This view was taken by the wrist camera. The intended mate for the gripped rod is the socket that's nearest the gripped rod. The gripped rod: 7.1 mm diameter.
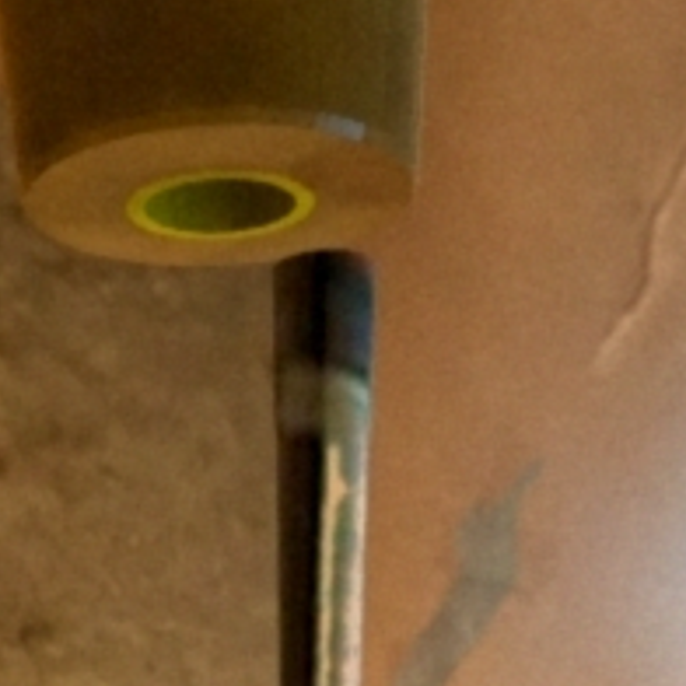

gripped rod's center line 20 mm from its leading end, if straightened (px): (321, 622)
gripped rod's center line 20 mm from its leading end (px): (319, 623)
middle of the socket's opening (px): (220, 207)
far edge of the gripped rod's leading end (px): (321, 286)
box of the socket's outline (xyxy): [143, 178, 296, 233]
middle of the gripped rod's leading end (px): (324, 268)
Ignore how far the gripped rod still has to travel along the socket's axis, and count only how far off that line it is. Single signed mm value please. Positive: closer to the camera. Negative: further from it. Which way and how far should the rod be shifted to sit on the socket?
-7.5
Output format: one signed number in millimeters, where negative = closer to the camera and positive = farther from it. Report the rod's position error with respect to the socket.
-7.5
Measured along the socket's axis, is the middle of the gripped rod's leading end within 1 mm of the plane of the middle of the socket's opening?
no
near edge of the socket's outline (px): (215, 178)
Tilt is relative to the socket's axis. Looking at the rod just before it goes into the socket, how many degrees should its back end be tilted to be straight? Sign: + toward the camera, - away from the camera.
-2°
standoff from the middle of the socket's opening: 4.8 mm
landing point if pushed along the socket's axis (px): (324, 161)
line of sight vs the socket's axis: 77°
